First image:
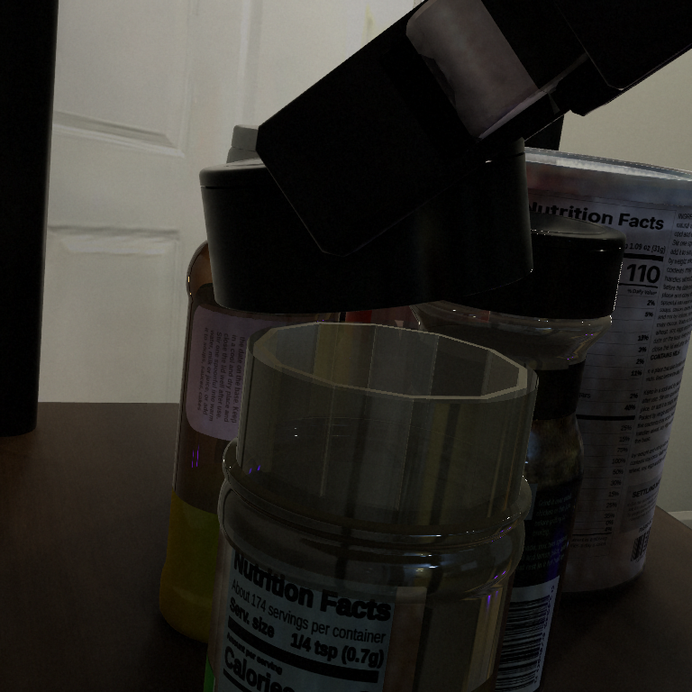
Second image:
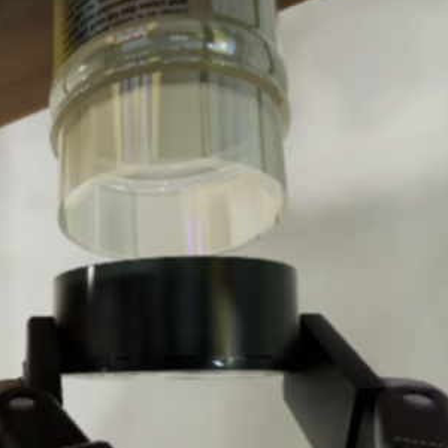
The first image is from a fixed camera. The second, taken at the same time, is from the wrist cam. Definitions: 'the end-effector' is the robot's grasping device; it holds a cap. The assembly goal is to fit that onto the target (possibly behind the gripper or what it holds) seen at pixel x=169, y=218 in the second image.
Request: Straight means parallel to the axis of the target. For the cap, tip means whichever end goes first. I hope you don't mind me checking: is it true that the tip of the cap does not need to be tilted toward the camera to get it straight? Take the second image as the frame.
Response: Yes
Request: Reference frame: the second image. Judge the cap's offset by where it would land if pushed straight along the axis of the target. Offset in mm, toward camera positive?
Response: -5 mm
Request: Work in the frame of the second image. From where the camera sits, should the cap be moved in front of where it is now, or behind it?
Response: in front
